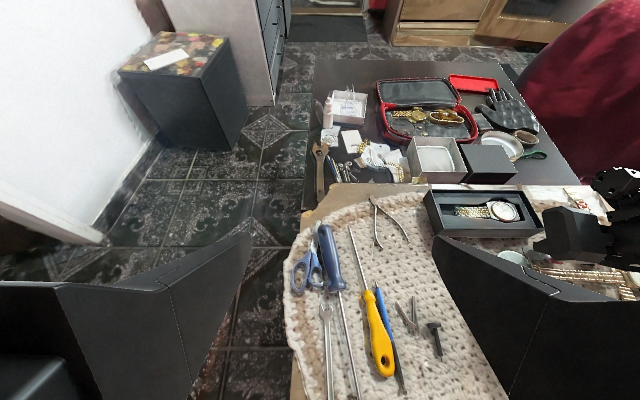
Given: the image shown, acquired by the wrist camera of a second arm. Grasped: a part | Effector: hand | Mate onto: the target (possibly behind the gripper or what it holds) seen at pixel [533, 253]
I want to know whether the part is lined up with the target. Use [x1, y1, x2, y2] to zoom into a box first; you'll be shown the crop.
[480, 200, 580, 300]
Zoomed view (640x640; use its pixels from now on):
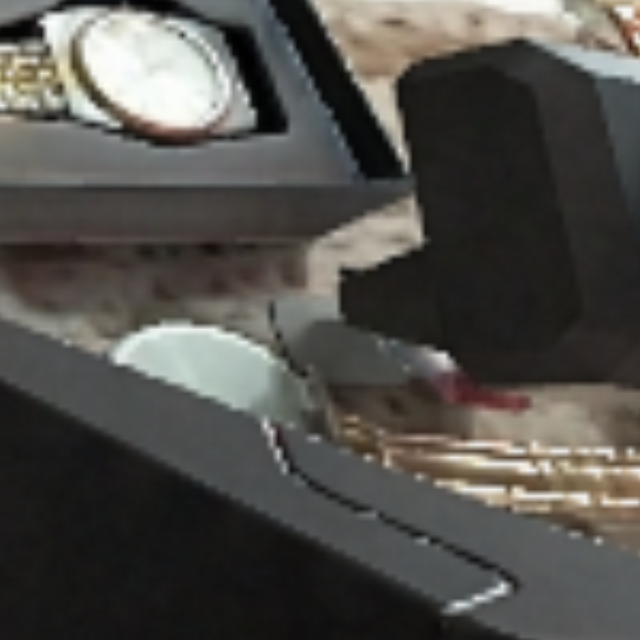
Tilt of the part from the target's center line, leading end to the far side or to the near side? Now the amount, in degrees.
19° to the near side
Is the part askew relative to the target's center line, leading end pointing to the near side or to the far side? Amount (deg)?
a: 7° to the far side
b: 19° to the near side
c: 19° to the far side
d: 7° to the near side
b
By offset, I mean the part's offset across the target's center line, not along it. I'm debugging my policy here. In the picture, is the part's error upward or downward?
Downward
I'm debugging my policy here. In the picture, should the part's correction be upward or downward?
Upward
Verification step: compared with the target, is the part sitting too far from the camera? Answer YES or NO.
YES
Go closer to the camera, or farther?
Closer.
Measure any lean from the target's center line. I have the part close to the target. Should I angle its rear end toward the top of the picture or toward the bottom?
Bottom
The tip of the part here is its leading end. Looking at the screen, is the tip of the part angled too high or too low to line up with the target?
Too low
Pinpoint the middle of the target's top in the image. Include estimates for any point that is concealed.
(341, 339)
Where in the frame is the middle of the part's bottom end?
(424, 340)
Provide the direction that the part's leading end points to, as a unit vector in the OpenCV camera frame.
[-0.22, 0.73, 0.65]
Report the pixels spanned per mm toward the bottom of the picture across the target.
4.8
